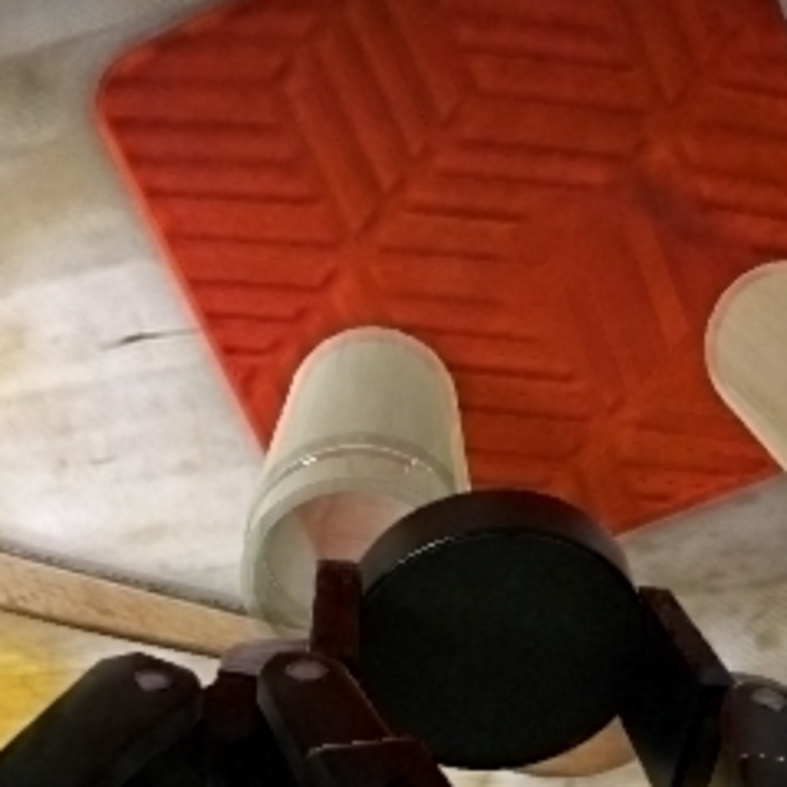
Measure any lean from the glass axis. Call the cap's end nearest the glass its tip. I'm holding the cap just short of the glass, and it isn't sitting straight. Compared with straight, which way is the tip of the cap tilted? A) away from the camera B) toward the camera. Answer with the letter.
B
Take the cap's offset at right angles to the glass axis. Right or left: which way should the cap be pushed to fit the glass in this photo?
It should be pushed to the left.
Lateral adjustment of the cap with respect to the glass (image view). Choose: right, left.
Left
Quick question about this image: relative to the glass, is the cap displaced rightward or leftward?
It's displaced rightward.
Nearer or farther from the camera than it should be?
nearer
